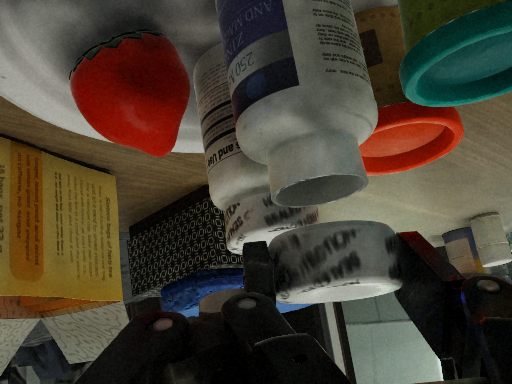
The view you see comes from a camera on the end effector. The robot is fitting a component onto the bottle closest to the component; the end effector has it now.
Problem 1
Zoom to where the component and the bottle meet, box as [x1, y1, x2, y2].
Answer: [240, 150, 420, 330]
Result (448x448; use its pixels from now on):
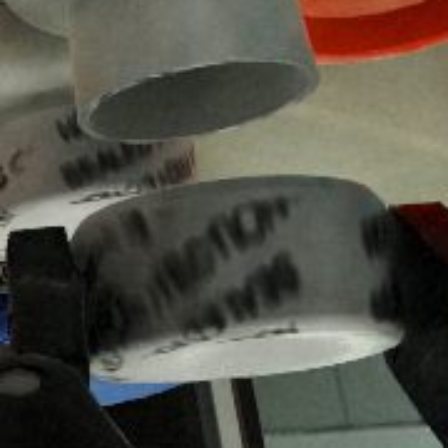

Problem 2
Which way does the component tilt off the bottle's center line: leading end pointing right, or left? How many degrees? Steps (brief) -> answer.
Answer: Leading end at (224, 214)
10 mm back along its center line: (235, 295)
If it were straight, that would be at (240, 295)
The difference has a component of 5.5 px left
At about 8.38 px/mm, that's 5.5 / 8.38 = 0.7 mm
Its rear end leans asin(0.7 / 10) = 4° that way, so its leading end points right
So: Right, 4 deg

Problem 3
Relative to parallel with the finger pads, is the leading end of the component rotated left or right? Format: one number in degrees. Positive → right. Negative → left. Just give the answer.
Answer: 0
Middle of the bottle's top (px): (198, 104)
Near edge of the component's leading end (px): (217, 176)
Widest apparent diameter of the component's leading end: 312 px
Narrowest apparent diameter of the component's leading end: 70 px
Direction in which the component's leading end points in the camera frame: [-0.08, -0.95, 0.31]

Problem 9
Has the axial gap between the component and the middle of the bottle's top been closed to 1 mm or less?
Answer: No
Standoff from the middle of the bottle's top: 14.6 mm
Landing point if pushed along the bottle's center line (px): (202, 102)
